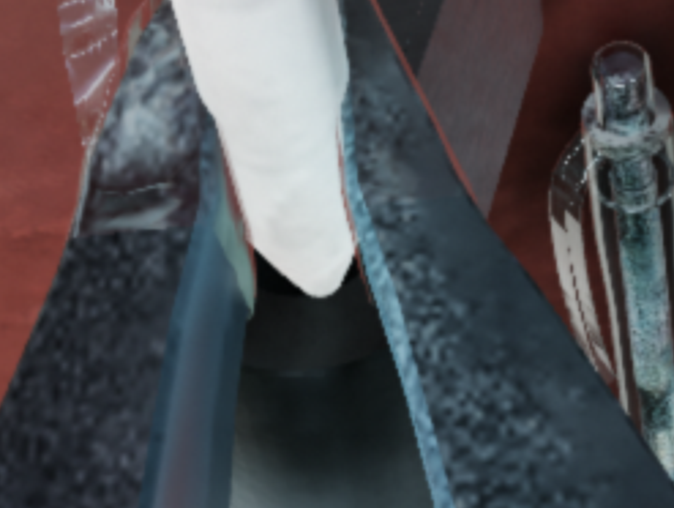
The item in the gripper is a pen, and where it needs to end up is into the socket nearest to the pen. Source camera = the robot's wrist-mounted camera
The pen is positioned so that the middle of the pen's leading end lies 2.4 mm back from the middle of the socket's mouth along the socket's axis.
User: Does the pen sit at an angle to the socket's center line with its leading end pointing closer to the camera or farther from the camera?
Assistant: farther

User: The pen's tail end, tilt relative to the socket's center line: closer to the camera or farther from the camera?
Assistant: closer

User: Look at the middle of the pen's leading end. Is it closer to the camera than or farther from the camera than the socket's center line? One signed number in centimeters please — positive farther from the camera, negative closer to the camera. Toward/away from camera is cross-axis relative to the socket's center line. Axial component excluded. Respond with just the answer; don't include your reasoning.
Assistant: -0.65

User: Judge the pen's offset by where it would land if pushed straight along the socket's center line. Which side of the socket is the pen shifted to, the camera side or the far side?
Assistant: The camera side, 6.5 mm.
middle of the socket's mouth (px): [303, 228]
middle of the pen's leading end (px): [319, 275]
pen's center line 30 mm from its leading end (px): [269, 60]
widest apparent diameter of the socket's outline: 162 px
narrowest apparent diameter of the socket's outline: 130 px
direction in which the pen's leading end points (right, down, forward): [0.15, 0.59, 0.79]
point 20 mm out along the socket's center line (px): [266, 60]
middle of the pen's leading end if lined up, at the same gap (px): [299, 209]
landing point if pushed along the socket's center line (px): [323, 294]
